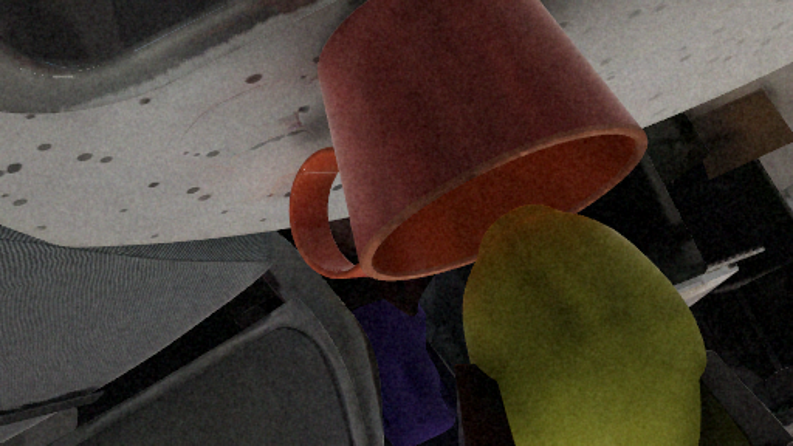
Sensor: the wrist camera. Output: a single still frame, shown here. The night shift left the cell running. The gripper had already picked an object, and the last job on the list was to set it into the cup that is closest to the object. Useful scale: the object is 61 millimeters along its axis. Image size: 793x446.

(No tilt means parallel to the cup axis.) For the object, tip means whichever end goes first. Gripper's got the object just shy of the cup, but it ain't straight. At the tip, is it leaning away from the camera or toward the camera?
Away

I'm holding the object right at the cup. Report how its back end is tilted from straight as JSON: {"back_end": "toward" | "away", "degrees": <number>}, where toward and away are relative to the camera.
{"back_end": "toward", "degrees": 12}

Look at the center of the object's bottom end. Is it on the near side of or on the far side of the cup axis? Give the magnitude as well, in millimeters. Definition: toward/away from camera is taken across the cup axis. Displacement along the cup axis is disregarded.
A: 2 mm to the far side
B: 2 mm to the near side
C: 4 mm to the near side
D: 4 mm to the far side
D

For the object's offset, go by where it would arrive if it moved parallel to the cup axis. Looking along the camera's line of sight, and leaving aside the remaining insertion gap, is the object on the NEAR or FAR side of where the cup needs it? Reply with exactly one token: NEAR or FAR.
FAR

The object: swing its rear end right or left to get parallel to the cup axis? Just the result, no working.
Left

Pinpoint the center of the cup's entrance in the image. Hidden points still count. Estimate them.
[505, 212]

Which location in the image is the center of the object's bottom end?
[512, 219]

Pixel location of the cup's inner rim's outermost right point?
[638, 150]

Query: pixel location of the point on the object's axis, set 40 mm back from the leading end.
[610, 404]

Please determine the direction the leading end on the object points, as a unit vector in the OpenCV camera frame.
[-0.36, -0.79, 0.49]

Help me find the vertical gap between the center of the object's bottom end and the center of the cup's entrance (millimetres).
1 mm

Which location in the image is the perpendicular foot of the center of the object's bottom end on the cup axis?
[506, 215]

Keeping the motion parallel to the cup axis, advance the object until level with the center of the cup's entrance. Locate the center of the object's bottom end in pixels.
[511, 216]

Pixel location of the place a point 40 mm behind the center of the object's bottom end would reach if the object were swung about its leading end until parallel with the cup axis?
[605, 414]
